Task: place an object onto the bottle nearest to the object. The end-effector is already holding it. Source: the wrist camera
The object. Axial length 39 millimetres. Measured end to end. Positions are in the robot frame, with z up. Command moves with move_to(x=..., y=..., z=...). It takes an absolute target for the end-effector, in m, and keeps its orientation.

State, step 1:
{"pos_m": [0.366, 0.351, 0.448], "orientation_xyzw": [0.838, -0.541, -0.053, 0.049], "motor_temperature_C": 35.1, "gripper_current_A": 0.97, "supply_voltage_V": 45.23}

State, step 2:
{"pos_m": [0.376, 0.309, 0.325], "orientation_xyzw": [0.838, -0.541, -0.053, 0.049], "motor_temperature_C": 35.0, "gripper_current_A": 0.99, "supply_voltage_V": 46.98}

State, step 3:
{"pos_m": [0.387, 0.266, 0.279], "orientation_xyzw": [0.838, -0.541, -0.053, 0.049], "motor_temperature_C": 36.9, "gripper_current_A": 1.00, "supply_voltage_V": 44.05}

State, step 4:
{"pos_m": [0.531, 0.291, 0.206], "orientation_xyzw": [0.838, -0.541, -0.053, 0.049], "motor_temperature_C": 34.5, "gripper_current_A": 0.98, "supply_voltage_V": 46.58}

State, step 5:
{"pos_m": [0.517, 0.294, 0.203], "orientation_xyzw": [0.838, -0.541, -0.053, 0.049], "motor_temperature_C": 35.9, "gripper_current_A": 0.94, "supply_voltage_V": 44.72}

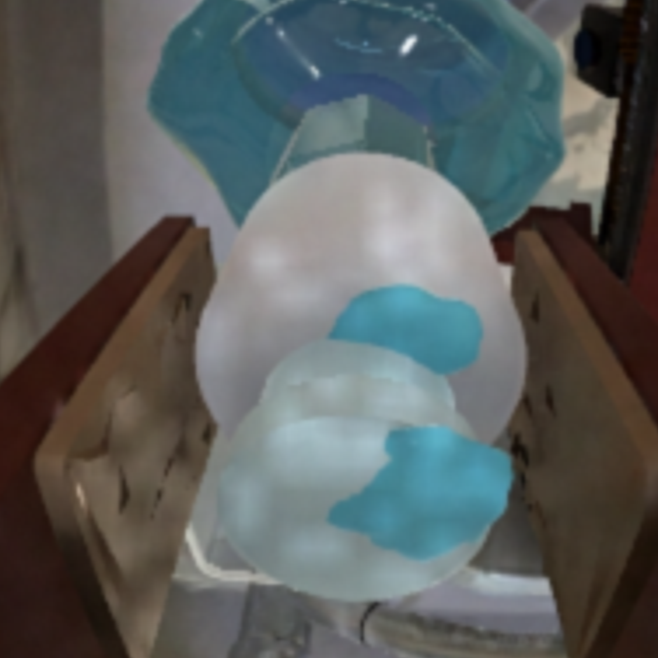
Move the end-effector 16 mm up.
move_to(x=0.517, y=0.294, z=0.219)

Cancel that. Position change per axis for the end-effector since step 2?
[0.141, -0.015, -0.122]

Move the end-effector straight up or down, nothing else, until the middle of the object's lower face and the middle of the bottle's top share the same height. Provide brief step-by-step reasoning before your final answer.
Now at [0.517, 0.294, 0.203]
Move by [0.000, 0.000, -0.012]
x: 0.517 + 0.000 = 0.517
y: 0.294 + 0.000 = 0.294
z: 0.203 - 0.012 = 0.191
Answer: move_to(x=0.517, y=0.294, z=0.191)
